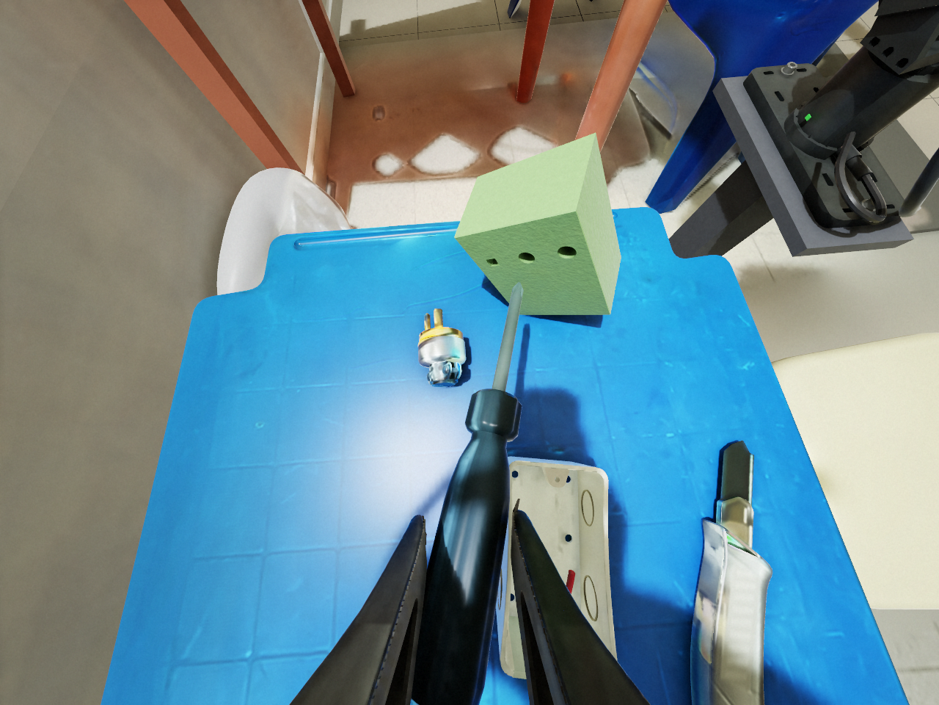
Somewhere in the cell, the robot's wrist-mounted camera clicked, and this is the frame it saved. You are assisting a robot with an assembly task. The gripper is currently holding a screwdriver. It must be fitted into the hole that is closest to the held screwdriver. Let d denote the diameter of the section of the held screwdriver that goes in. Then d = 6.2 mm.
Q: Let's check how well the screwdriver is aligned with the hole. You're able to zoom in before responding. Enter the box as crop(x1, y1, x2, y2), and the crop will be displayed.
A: crop(460, 200, 600, 340)
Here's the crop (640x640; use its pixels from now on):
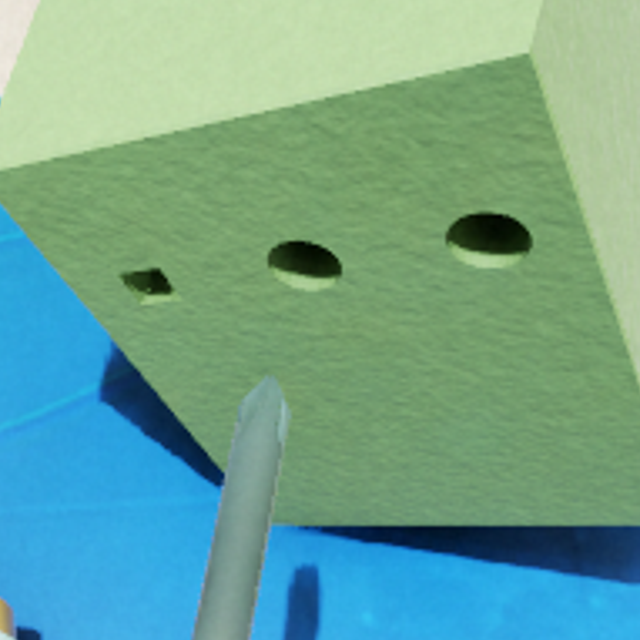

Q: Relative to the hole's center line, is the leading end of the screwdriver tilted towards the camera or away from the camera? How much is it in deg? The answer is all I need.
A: 14 degrees away

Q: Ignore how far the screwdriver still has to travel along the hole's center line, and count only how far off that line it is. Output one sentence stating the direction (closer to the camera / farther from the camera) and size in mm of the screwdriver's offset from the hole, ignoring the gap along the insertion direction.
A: The screwdriver is 7 mm closer to the camera.

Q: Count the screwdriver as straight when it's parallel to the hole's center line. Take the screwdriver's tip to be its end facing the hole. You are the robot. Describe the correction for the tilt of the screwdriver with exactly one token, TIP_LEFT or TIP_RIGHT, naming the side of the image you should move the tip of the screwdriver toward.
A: TIP_RIGHT

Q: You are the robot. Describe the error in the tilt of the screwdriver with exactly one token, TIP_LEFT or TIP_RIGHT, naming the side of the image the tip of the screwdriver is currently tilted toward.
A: TIP_LEFT
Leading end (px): [271, 379]
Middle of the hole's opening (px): [304, 266]
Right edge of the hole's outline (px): [341, 275]
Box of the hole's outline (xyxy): [266, 240, 342, 290]
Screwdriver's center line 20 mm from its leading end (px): [246, 506]
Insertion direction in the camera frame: [0.30, -0.92, 0.26]
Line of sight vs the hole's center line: 54 degrees
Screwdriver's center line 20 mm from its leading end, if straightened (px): [227, 525]
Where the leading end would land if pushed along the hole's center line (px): [314, 231]
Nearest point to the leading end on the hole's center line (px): [261, 408]
